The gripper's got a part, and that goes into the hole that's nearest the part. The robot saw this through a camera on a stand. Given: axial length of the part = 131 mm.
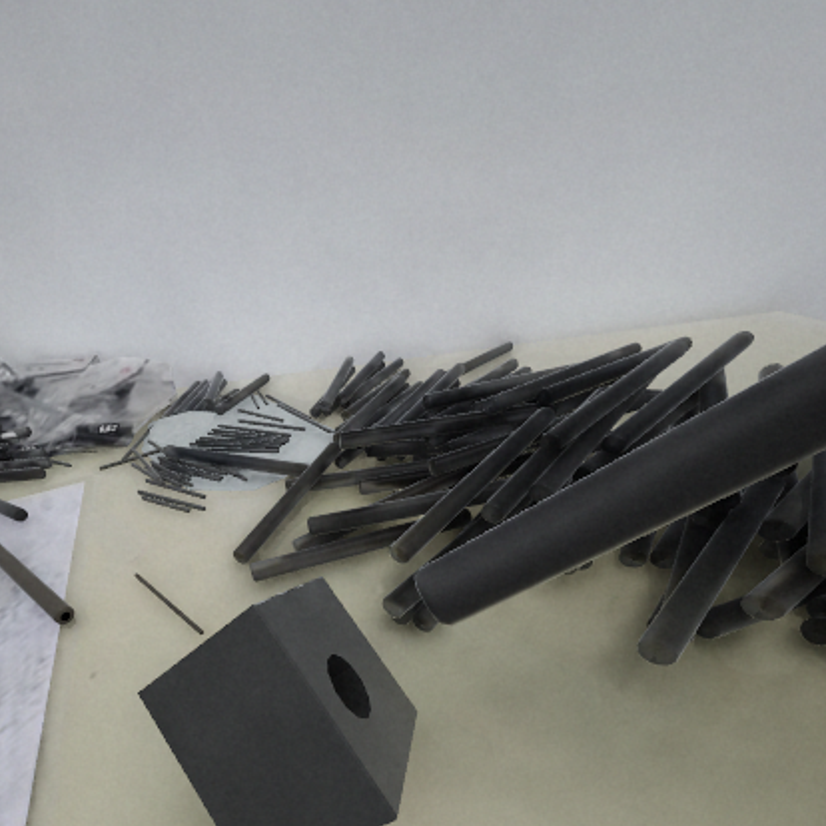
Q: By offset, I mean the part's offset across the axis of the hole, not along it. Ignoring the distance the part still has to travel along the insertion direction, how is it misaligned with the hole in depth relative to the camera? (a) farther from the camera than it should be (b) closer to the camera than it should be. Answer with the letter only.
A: b

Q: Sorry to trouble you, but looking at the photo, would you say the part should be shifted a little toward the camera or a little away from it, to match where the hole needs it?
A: away

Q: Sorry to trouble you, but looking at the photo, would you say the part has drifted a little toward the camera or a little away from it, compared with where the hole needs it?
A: toward

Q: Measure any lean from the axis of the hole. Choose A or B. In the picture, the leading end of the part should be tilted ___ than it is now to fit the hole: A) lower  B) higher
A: A

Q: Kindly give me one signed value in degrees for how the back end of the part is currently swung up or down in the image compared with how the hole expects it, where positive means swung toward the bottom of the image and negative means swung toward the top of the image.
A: +5°

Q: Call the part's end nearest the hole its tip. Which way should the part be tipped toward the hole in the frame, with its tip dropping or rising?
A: dropping

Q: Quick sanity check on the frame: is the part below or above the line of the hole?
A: Above
